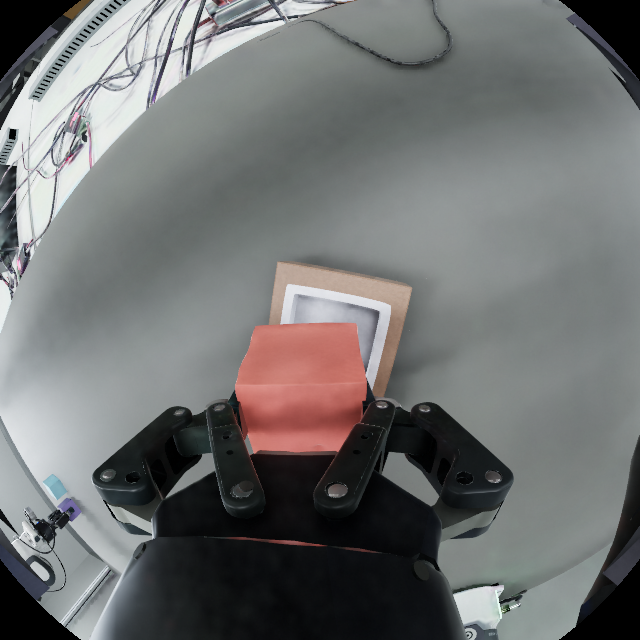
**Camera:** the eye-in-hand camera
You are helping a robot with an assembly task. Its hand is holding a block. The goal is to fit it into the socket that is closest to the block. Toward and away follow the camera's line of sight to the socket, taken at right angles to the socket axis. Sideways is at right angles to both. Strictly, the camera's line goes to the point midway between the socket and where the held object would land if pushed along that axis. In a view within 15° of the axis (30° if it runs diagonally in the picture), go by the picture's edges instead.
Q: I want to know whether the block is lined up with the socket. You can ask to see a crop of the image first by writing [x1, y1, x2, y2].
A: [230, 220, 480, 470]
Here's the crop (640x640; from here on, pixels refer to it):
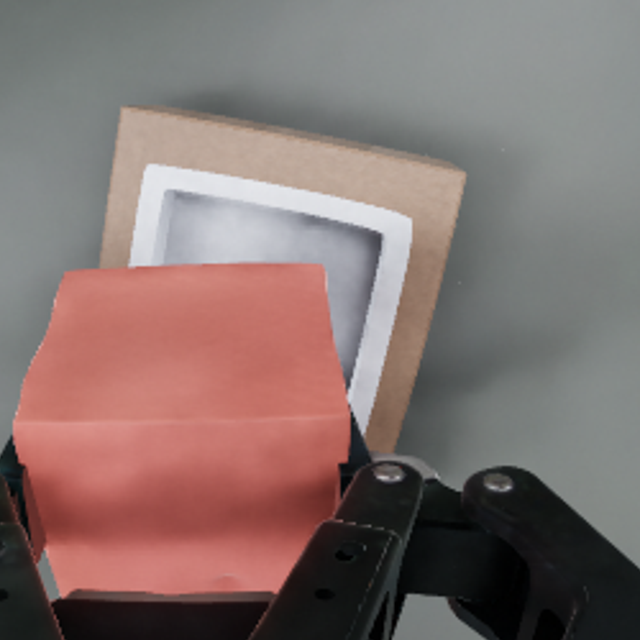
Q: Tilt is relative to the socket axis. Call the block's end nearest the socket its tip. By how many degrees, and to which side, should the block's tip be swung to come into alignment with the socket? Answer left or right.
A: 15 degrees, right
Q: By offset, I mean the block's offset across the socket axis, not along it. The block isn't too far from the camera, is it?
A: Yes, it is.
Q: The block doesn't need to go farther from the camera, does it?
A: No, it doesn't.
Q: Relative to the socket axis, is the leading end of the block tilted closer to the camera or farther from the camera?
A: Closer
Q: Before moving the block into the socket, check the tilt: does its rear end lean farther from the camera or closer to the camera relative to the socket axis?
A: Farther
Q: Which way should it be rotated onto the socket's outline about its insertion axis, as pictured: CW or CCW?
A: CW
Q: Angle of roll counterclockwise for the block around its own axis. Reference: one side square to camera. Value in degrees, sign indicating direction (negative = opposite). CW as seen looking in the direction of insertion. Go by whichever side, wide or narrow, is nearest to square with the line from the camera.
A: 4
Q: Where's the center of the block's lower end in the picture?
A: [200, 367]
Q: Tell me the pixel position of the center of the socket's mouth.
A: [256, 310]
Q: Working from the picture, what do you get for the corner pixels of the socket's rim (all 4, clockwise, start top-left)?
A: [162, 184], [392, 231], [344, 428], [134, 380]
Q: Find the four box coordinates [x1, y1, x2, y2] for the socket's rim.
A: [134, 184, 392, 428]
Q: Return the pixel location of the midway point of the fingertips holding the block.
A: [194, 432]
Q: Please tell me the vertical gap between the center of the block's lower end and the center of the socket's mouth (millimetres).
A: 27.5
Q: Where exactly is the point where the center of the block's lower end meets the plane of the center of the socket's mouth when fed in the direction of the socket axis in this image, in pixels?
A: [219, 333]
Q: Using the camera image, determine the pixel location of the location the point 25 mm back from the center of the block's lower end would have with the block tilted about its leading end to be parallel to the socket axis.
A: [177, 407]
